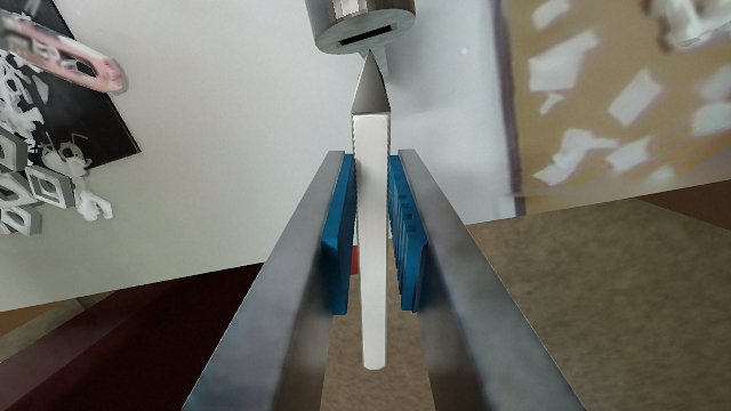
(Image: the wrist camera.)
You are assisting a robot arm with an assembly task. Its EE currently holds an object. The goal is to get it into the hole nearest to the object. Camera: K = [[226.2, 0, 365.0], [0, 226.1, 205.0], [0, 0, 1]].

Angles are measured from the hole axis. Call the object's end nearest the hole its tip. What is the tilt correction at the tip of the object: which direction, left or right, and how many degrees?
Left, 11°
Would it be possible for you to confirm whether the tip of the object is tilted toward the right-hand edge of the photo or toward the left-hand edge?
It is tilted toward the right-hand edge.
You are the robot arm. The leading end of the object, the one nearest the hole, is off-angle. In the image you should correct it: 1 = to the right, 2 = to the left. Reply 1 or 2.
2
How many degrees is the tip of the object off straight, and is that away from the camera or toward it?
3°, toward the camera
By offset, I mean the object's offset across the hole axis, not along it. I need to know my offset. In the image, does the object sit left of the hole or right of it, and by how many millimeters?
Right of it, 0.8 mm
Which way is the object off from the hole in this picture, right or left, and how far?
Right, 0.8 mm
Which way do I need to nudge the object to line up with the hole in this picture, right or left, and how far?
Left, 0.8 mm
